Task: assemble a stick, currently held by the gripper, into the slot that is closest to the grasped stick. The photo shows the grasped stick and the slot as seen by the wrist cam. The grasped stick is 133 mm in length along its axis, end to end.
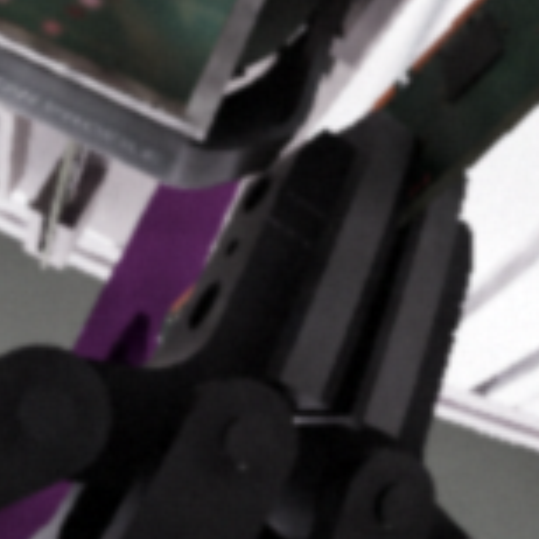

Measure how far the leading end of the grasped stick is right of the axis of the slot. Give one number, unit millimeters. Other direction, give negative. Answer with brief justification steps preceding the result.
Leading end at [151, 371], slot at [115, 378]
Gap along the axis ≈ 26.9 mm
Pushed straight in, it lands at [127, 395]
Its miss has a component of 12.4 px right
Scale that way ≈ 4.36 px/mm
Offset = 12.4 / 4.36 = 2.8 mm
Final answer: 2.8
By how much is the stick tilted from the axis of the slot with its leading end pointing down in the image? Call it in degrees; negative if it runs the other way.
15
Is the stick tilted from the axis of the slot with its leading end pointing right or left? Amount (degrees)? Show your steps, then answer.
Leading end at [151, 371]
50 mm back along its center line: [310, 226]
If it were straight, that would be at [230, 291]
The difference has a component of 91.0 px right
At about 6.76 px/mm, that's 91.0 / 6.76 = 13.5 mm
Its rear end leans asin(13.5 / 50) = 16° that way, so its leading end points left
Final answer: 16° left
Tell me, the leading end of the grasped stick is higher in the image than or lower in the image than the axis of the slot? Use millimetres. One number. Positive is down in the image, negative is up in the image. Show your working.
Leading end at [151, 371], slot at [115, 378]
Gap along the axis ≈ 26.9 mm
Pushed straight in, it lands at [127, 395]
Its miss has a component of 15.9 px down in the image
Scale that way ≈ 4.23 px/mm
Offset = 15.9 / 4.23 = 3.8 mm
Final answer: 3.8
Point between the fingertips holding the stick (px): [368, 201]
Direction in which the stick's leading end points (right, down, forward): [-0.55, 0.65, 0.53]
